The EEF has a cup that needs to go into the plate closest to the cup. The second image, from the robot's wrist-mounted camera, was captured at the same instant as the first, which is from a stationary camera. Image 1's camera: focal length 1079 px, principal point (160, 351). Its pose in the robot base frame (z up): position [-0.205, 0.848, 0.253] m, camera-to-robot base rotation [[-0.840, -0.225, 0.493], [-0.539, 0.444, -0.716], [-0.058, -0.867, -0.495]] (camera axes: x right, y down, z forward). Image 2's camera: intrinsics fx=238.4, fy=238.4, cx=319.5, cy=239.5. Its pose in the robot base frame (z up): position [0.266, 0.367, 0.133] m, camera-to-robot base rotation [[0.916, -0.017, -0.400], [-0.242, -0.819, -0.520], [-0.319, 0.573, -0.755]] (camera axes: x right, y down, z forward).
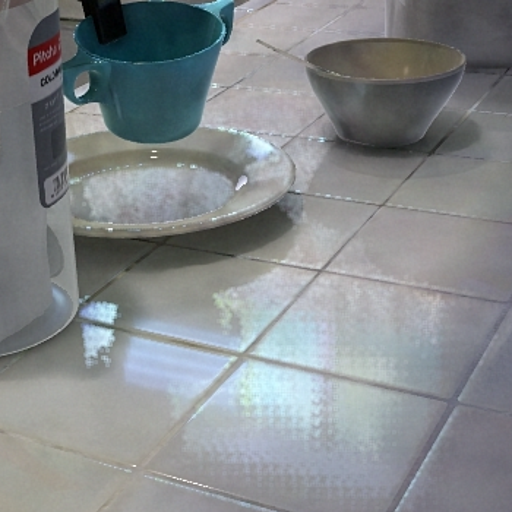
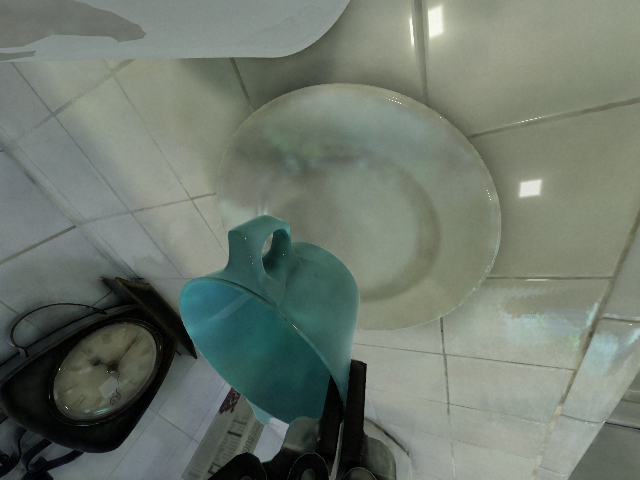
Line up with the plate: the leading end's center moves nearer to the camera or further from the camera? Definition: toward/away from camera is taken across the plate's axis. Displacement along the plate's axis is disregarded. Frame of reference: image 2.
Nearer

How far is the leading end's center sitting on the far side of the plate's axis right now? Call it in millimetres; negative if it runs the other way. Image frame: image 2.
7.7

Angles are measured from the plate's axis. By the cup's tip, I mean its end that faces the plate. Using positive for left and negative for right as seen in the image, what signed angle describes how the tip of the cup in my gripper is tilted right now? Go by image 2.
-9.3°

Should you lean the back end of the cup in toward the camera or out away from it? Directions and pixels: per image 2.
away

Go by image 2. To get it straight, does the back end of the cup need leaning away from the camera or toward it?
Away from the camera

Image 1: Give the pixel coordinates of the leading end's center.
(153, 121)

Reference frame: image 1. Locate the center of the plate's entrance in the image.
(144, 171)

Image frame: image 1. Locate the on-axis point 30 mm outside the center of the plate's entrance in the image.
(141, 129)

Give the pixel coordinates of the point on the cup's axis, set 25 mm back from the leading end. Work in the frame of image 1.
(152, 87)

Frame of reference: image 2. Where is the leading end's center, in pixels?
(313, 282)

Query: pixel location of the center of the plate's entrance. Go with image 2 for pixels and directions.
(336, 247)

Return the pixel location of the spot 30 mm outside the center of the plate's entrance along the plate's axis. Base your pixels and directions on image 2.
(325, 273)

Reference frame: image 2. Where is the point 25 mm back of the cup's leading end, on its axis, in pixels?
(294, 307)

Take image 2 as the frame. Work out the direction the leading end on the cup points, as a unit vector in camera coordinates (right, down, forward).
[0.45, -0.47, 0.76]

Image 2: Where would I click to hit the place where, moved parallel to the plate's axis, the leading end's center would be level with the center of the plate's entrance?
(328, 251)

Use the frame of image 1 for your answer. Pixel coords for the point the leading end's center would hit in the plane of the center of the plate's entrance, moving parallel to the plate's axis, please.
(157, 171)
